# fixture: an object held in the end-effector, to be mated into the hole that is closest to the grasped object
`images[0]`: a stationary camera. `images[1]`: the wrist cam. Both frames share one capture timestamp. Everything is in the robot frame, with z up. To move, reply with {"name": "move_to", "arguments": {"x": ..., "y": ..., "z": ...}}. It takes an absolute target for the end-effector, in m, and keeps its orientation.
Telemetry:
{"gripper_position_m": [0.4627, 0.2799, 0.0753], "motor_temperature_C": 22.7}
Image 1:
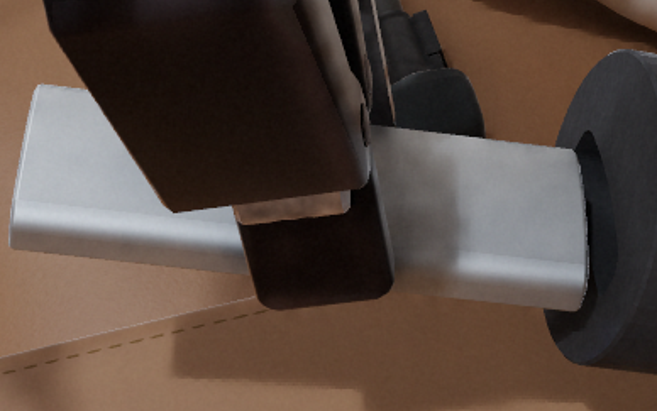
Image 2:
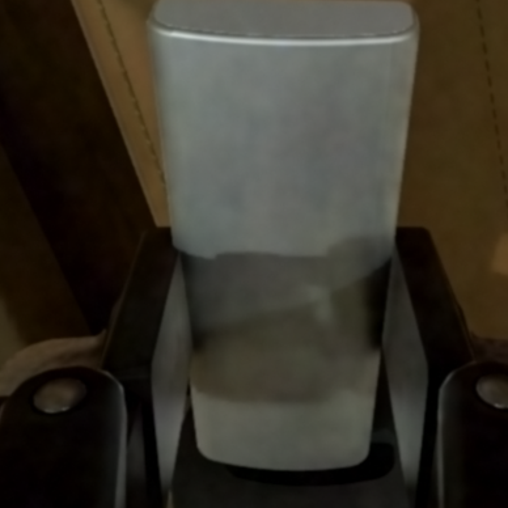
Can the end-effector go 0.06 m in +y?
{"name": "move_to", "arguments": {"x": 0.4627, "y": 0.3399, "z": 0.0753}}
